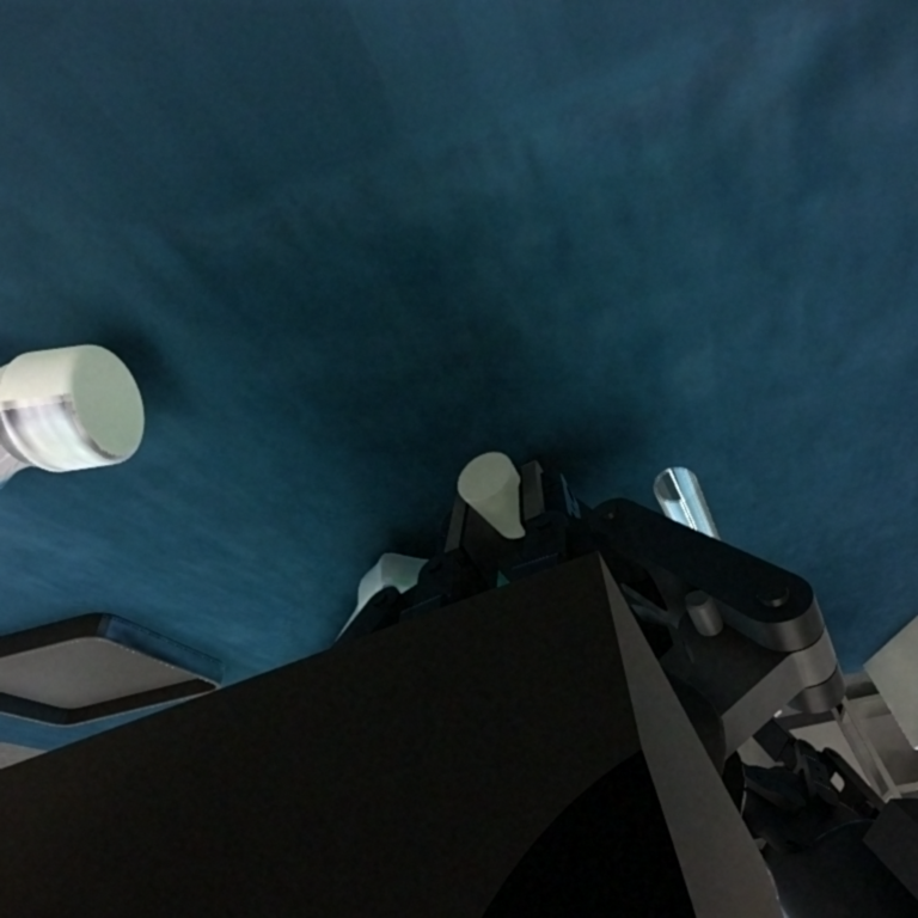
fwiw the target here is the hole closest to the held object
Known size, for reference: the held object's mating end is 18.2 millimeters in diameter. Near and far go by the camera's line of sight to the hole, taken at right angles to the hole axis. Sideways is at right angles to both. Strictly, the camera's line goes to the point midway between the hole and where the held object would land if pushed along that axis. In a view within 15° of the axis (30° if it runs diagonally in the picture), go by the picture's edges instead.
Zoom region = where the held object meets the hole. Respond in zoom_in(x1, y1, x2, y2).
zoom_in(430, 450, 600, 620)
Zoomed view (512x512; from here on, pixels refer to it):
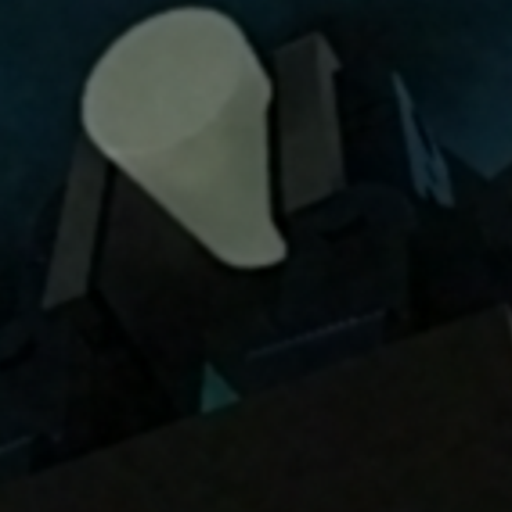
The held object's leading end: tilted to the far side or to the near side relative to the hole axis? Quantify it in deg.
3.8° to the near side
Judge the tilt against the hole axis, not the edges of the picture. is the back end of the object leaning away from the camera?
yes
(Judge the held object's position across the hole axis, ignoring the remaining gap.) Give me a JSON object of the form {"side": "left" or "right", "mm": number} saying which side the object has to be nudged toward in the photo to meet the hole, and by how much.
{"side": "right", "mm": 0.8}
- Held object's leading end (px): (266, 211)
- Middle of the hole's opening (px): (328, 268)
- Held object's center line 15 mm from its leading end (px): (210, 140)
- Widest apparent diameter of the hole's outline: 168 px
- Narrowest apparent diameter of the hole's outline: 139 px
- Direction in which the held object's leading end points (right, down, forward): [0.49, 0.61, 0.63]
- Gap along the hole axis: 16.9 mm
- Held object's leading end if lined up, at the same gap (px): (271, 206)
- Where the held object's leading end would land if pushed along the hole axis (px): (323, 273)
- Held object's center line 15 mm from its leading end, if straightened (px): (210, 149)
